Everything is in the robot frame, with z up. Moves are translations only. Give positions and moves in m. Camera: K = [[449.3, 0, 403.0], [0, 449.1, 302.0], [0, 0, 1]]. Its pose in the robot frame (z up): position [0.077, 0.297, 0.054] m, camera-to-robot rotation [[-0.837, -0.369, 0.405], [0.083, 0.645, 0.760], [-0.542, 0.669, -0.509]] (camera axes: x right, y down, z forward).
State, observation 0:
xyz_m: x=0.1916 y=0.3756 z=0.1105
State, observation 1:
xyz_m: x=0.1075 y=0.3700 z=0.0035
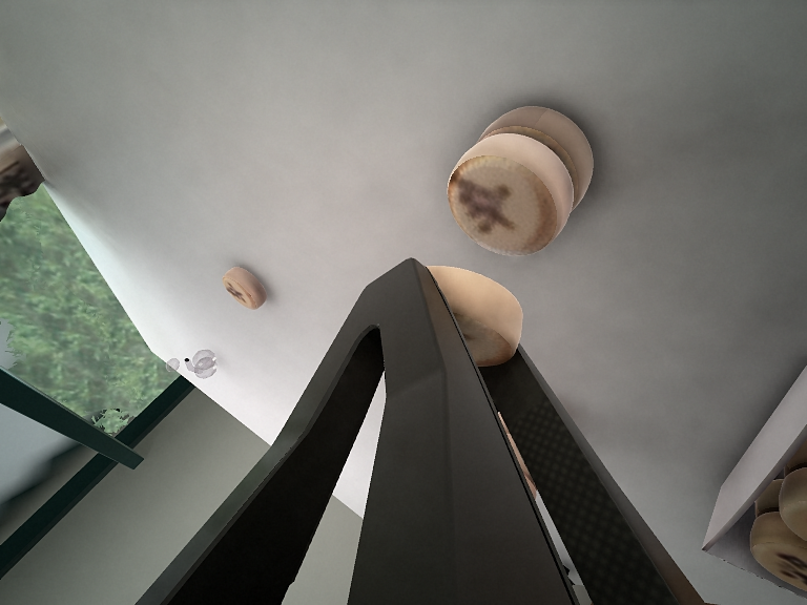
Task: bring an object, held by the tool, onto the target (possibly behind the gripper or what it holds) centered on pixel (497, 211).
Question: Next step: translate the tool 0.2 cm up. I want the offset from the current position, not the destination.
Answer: x=0.0000 y=0.0000 z=0.0020
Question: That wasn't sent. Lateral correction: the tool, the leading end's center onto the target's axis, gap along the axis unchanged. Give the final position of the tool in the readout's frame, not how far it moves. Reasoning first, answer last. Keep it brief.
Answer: Now at x=0.1075 y=0.3700 z=0.0035
Move by x=0.0011 y=-0.0085 z=0.0000
x: 0.1075 + 0.0011 = 0.1086
y: 0.3700 - 0.0085 = 0.3615
z: 0.0035 + 0.0000 = 0.0035
Final answer: x=0.1086 y=0.3615 z=0.0035
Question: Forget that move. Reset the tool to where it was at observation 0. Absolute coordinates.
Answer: x=0.1916 y=0.3756 z=0.1105
